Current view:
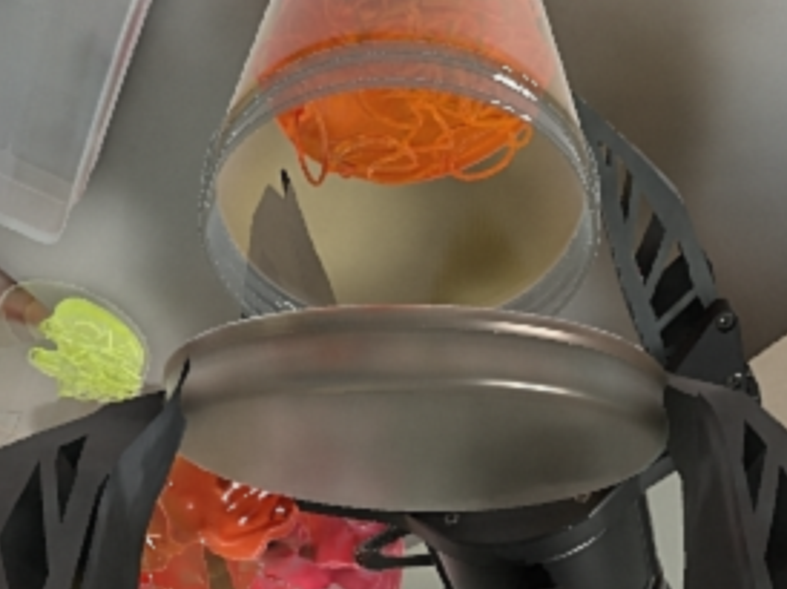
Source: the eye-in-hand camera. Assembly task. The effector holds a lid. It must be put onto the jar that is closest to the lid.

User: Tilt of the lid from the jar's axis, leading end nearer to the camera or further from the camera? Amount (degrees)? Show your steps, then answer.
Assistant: If it were straight, the lid would be seen about 58° from end-on
It's seen about 72° from end-on
Its rear end leans 72 - 58 = 14° further from the camera, so its leading end points nearer to the camera
Answer: nearer, 14 deg
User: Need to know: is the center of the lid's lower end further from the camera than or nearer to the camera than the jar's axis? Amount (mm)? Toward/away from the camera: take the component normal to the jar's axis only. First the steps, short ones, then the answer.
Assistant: Leading end at (414, 412), jar at (397, 253)
Gap along the axis ≈ 36.4 mm
Pushed straight on, it lands at (418, 257)
Its miss has a component of 2.9 px further from the camera
Scale that way ≈ 3.49 px/mm
Offset = 2.9 / 3.49 = 0.8 mm
Answer: further, 0.8 mm
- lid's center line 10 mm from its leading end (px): (412, 469)
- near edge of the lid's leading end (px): (424, 302)
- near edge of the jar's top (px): (399, 78)
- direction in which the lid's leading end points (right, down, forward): [0.09, -0.76, 0.64]
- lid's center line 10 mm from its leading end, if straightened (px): (412, 464)
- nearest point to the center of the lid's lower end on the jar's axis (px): (389, 408)
